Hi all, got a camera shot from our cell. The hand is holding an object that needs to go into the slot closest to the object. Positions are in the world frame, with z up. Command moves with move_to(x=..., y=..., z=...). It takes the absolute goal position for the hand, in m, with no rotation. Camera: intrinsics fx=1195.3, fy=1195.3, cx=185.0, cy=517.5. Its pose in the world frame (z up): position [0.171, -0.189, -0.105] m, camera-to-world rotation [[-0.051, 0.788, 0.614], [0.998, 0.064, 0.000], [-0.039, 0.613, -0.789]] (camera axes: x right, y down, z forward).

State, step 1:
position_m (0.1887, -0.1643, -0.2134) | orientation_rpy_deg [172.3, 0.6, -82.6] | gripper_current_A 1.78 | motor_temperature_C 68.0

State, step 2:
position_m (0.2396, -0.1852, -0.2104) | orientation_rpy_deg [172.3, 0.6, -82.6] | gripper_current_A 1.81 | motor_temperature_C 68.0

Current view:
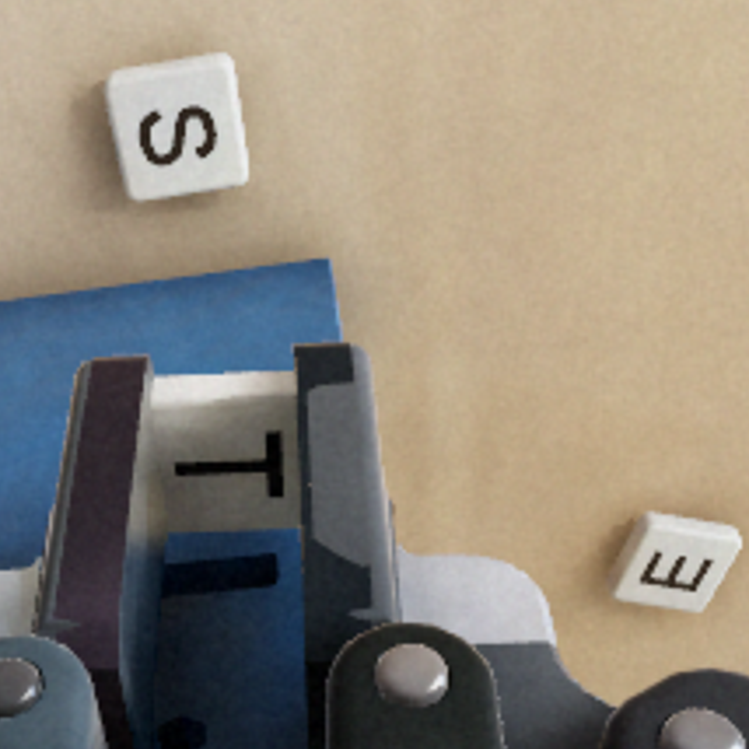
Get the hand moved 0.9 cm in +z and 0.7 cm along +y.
move_to(x=0.2396, y=-0.1782, z=-0.2014)
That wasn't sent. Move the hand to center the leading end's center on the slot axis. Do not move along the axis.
move_to(x=0.2408, y=-0.1909, z=-0.2068)
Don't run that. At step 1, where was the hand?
(0.1887, -0.1643, -0.2134)
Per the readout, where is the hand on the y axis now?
-0.1852
